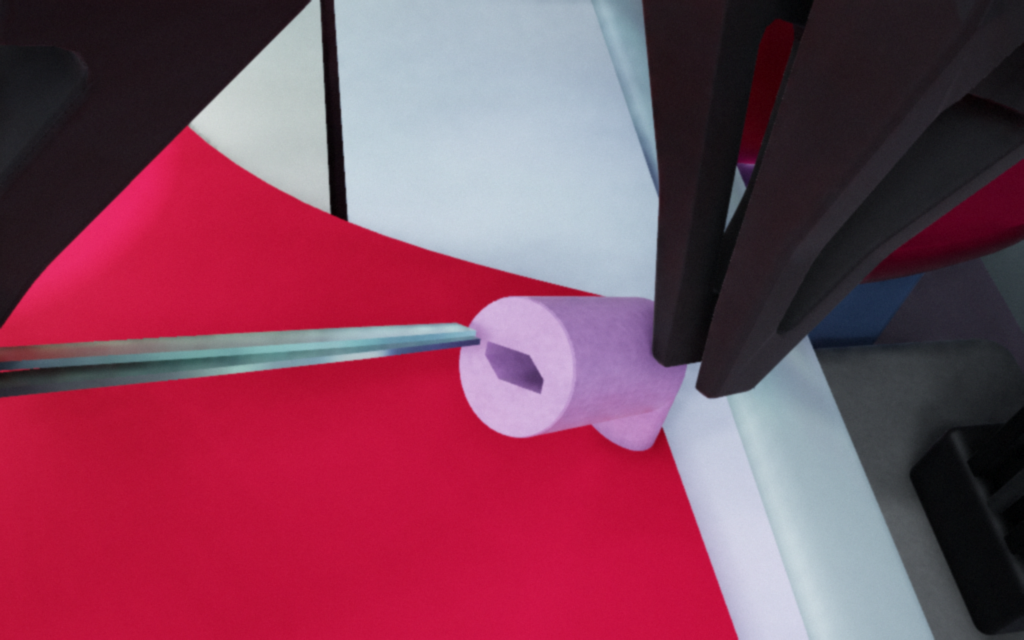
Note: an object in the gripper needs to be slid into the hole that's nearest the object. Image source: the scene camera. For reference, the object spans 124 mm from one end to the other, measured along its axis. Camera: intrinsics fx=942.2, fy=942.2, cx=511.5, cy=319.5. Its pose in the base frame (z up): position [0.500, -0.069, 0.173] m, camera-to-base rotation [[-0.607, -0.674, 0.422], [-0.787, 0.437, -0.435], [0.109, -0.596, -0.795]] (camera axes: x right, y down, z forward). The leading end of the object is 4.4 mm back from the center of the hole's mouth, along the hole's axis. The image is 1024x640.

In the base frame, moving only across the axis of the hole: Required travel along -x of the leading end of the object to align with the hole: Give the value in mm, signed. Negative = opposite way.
8.0
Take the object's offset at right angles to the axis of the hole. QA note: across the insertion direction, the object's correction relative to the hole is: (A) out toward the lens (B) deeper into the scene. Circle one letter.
A
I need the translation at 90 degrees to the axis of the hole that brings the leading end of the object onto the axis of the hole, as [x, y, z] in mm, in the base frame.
[-8.0, 0.2, -0.2]
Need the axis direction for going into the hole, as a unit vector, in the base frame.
[0.00, -0.82, -0.57]
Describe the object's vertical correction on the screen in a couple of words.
Move it down
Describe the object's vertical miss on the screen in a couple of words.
Too far up
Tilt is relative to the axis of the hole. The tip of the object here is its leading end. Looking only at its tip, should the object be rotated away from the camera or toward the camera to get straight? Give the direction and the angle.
Away from the camera, 8°
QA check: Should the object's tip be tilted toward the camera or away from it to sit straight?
The tip should be tilted 8° away from the camera.
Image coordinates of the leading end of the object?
(468, 333)
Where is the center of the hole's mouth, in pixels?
(513, 367)
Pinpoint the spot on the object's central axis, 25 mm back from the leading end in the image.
(341, 343)
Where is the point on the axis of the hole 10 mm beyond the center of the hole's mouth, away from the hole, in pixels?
(475, 370)
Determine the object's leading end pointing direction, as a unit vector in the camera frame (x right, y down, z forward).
[0.69, -0.05, 0.72]
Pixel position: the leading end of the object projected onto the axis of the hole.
(497, 368)
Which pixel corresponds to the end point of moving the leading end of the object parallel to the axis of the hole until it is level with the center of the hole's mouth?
(485, 332)
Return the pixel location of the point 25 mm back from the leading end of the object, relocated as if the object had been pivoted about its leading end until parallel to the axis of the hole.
(358, 338)
